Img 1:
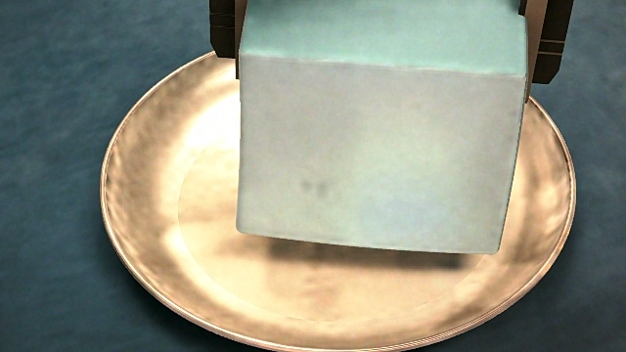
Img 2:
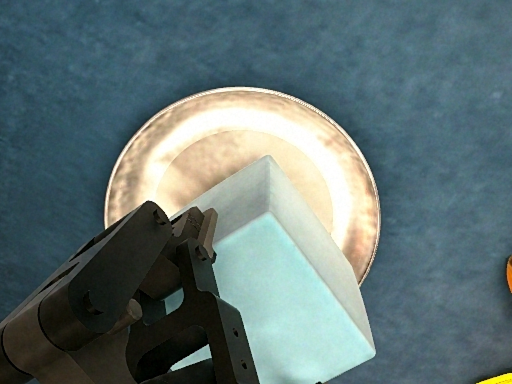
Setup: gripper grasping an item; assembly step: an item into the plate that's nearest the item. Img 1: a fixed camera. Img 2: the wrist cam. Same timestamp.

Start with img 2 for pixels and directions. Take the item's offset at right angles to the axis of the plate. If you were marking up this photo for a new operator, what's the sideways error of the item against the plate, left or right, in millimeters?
Right, 6 mm

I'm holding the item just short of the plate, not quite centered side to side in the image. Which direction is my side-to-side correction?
Leftward.

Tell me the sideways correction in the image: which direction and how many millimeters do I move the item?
Left, 6 mm

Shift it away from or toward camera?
Toward

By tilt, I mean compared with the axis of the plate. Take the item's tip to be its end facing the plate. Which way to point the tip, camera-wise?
Away from the camera.
